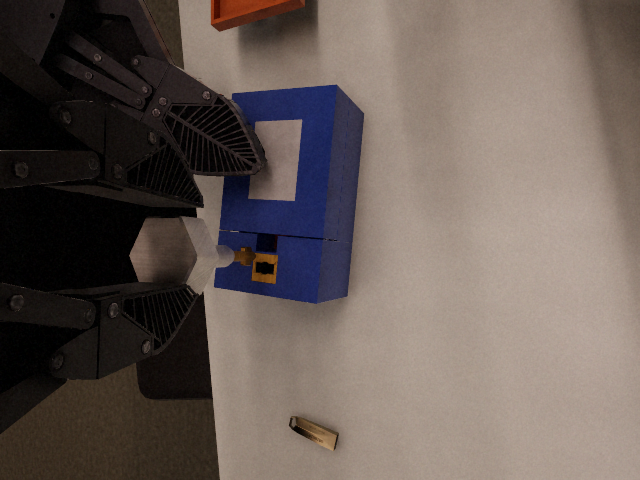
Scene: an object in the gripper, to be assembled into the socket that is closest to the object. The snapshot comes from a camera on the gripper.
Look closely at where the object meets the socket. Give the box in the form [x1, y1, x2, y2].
[200, 200, 300, 300]
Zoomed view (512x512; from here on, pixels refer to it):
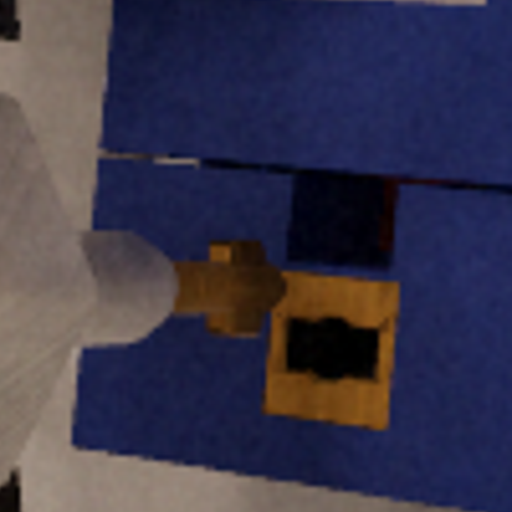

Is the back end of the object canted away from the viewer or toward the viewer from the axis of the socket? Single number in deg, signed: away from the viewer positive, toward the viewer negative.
1

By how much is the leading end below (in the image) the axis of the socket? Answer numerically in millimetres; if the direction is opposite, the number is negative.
-7.5

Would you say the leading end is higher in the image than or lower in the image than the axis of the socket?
higher

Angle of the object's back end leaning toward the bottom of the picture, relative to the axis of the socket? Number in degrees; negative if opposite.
1

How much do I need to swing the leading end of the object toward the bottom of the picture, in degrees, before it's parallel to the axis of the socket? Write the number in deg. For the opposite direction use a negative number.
1

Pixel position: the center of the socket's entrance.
(329, 348)

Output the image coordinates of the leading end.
(277, 287)

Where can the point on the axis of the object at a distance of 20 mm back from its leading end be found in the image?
(173, 287)

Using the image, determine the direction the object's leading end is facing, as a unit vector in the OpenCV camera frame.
[0.42, 0.03, 0.91]

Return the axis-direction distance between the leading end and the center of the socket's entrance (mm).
9.3

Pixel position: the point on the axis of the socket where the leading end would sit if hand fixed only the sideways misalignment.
(287, 350)

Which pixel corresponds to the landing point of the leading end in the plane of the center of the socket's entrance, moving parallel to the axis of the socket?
(319, 287)

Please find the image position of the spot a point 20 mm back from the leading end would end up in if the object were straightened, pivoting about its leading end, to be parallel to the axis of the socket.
(175, 285)

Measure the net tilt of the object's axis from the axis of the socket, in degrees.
1
